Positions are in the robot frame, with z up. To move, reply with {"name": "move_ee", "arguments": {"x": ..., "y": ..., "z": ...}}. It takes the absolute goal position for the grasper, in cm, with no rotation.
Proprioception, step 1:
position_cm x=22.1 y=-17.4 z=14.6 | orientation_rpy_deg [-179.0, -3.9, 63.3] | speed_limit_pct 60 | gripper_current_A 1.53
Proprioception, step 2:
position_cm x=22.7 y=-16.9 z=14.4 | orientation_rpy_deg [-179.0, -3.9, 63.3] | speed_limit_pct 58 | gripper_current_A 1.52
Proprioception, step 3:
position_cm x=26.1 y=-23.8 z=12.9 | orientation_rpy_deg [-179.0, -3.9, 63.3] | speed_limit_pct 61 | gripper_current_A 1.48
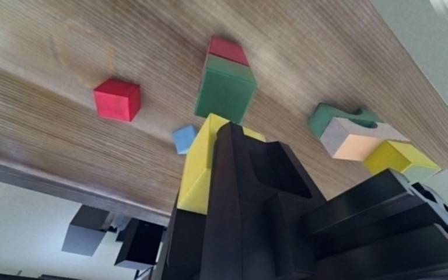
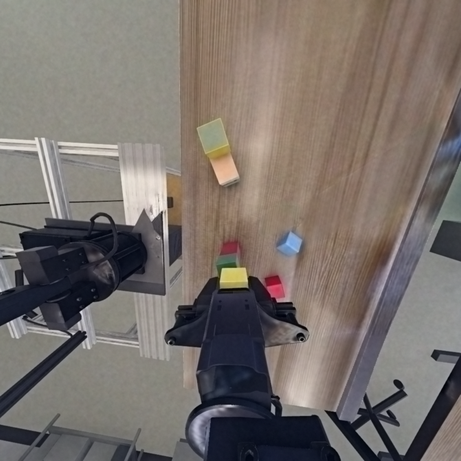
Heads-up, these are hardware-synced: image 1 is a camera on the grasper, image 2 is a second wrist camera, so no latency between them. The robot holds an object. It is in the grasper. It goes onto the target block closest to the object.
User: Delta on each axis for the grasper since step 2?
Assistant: x=3.4 y=-6.9 z=-1.5
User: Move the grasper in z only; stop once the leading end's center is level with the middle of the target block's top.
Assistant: {"name": "move_ee", "arguments": {"x": 26.1, "y": -23.8, "z": 10.5}}
